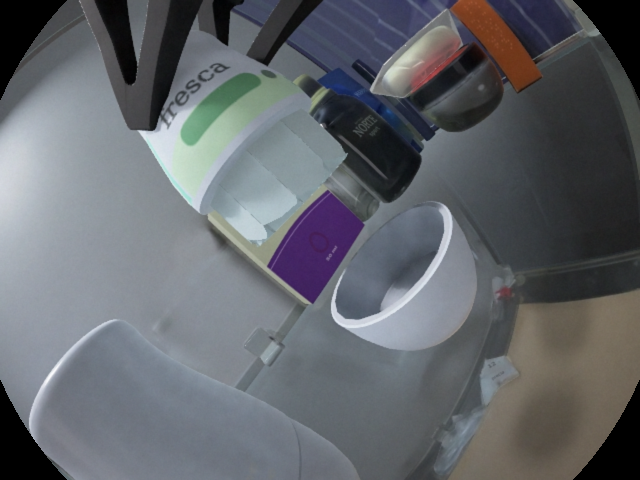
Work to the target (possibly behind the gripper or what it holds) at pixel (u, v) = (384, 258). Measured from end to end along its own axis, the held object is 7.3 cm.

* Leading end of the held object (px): x=300, y=199
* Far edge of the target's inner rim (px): x=366, y=242
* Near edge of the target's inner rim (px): x=415, y=284
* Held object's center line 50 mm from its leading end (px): x=203, y=108
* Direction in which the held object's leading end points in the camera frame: [0.71, 0.67, 0.23]
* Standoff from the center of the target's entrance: 33 mm
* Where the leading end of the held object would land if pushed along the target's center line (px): x=367, y=259
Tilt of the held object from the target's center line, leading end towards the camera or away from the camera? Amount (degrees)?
Away, 2 deg
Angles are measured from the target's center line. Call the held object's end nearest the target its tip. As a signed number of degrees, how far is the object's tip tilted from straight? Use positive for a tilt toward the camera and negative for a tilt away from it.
-2°
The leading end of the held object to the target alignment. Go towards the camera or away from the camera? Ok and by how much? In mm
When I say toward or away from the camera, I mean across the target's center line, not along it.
Towards, 10 mm
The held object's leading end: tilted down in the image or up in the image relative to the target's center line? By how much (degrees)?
Down, 2 deg
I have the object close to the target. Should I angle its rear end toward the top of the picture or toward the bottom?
Bottom
